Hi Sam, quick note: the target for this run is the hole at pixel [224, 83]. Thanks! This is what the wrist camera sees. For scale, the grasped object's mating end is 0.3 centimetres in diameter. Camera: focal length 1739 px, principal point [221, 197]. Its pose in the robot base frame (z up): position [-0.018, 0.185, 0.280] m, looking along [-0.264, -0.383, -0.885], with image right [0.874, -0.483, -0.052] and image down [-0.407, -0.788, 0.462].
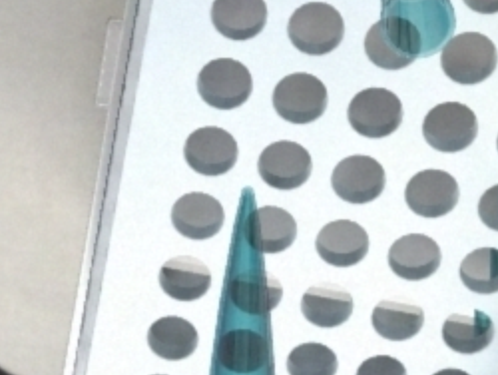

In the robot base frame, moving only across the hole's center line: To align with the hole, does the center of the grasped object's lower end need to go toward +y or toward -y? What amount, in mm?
+y, 2.0 mm
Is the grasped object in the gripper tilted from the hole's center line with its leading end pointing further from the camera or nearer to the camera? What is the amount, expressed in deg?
nearer, 0.7°
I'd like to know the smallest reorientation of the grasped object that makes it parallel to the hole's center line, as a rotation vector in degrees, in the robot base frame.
[-1, -1, 0]
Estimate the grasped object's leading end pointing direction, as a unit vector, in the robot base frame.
[-0.01, 0.02, -1.00]
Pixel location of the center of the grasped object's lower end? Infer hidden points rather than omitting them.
[247, 191]
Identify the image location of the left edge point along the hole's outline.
[197, 80]
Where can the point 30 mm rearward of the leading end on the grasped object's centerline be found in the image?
[243, 325]
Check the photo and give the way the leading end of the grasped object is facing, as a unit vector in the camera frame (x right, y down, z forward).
[0.03, -0.47, 0.88]
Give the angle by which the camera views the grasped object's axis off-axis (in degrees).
28.2°
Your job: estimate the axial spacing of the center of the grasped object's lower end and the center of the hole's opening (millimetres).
32.3 mm
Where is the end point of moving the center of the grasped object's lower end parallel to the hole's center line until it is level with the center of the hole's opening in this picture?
[256, 83]
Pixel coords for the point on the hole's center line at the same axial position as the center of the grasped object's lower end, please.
[211, 191]
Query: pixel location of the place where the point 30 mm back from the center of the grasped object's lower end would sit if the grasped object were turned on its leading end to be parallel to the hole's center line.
[237, 322]
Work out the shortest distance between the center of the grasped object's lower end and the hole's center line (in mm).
4.4 mm
